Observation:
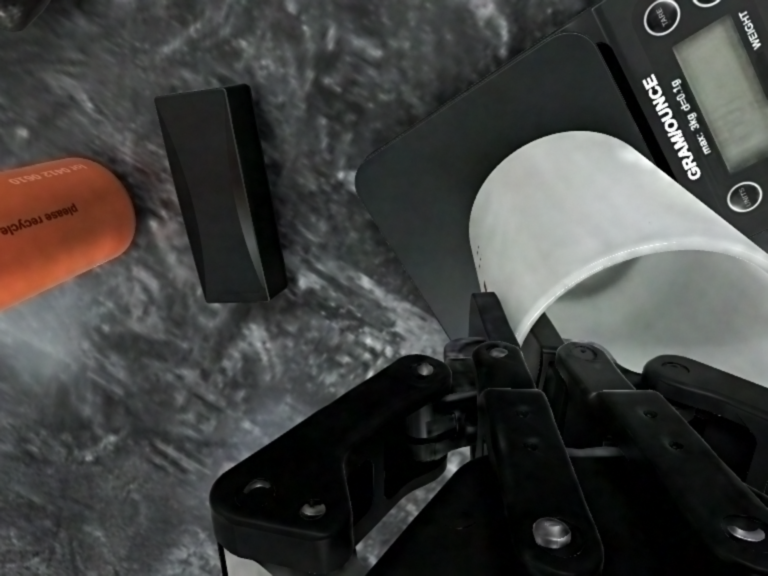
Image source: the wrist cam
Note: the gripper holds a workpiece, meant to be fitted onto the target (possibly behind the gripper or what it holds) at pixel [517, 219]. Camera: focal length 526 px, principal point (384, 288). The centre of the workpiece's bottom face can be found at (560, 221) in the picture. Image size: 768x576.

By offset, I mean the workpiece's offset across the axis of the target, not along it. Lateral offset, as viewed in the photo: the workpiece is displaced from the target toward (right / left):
Right

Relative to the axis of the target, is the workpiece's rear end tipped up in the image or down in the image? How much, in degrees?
Down, 10°

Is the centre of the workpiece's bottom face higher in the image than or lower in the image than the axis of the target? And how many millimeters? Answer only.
Higher, 6 mm

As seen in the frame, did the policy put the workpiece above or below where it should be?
Above

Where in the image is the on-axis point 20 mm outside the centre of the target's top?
(517, 230)

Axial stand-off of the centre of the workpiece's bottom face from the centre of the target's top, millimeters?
Can't tell exactly from nearly end-on: probably 1 to 29 mm. A side view would settle it.

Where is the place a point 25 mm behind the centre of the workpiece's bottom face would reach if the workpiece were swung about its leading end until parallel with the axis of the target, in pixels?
(565, 238)

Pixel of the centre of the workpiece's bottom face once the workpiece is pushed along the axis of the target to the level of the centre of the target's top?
(556, 208)

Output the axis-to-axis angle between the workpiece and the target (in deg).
15°
